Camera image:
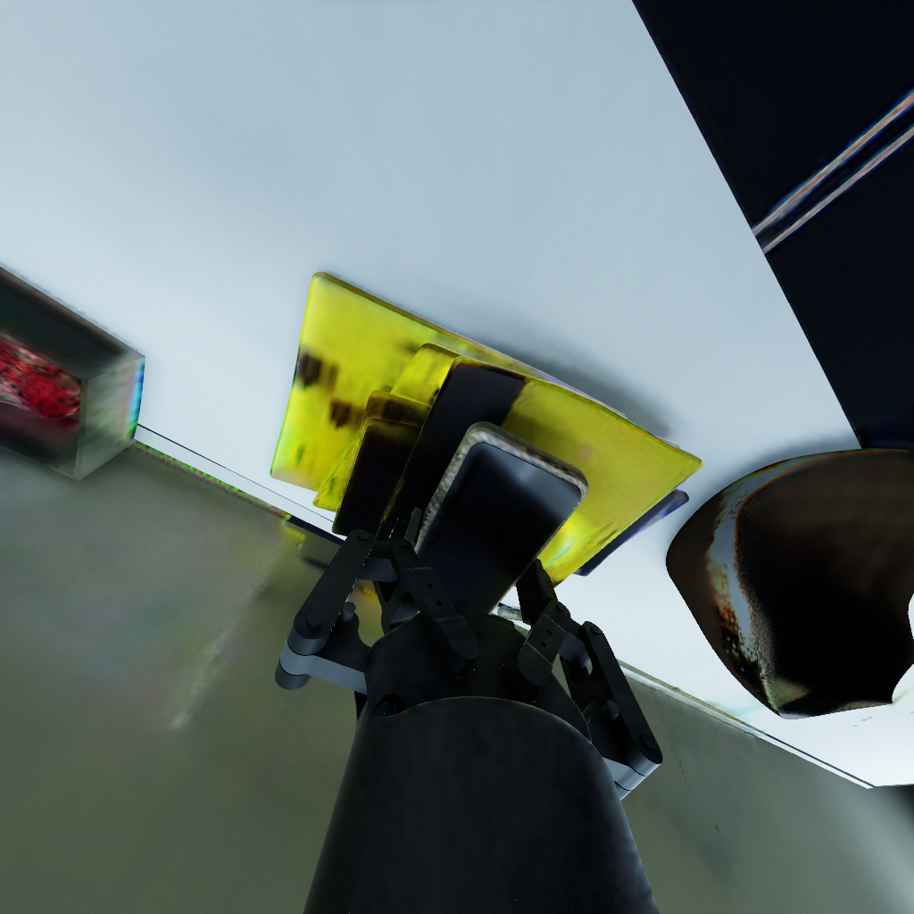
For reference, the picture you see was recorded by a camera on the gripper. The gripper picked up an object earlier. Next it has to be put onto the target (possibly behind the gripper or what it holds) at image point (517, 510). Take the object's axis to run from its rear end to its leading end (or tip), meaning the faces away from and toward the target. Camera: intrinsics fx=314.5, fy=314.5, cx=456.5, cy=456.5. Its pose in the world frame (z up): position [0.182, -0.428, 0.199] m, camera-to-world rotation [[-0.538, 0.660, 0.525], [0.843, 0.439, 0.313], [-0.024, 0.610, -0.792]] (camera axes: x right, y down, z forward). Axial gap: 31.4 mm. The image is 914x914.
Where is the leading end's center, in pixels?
(473, 541)

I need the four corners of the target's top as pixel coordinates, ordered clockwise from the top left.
(461, 343), (713, 459), (546, 597), (369, 548)

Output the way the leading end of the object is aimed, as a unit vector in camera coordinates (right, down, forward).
[0.10, -0.46, 0.88]

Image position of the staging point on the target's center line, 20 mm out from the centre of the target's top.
(521, 532)

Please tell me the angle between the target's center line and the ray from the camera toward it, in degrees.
48

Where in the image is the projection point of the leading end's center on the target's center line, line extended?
(523, 546)

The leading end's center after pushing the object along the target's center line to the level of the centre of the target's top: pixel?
(472, 506)

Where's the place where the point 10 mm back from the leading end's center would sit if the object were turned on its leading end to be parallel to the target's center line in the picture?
(473, 554)

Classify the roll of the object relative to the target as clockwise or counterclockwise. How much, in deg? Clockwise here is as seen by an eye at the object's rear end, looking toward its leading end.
0°

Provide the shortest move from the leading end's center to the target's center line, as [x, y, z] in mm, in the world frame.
[-14.9, 29.7, 0.0]

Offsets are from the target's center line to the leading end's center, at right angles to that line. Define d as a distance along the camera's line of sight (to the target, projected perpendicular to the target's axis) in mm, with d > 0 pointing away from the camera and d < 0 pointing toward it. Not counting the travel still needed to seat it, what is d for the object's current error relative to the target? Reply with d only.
-8

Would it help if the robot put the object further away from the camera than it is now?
Yes

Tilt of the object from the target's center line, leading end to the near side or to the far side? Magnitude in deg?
10° to the far side

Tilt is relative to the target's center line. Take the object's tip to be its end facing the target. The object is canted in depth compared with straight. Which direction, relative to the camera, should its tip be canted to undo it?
Toward the camera

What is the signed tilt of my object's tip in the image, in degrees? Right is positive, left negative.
3°

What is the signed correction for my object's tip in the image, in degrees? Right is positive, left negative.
-3°

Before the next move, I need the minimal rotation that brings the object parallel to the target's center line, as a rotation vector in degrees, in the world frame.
[-9, 6, 0]

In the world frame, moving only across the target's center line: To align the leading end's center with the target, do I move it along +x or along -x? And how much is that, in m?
0.015 m -x

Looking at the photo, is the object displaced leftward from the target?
Yes

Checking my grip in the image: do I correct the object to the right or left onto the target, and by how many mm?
Right, 32 mm
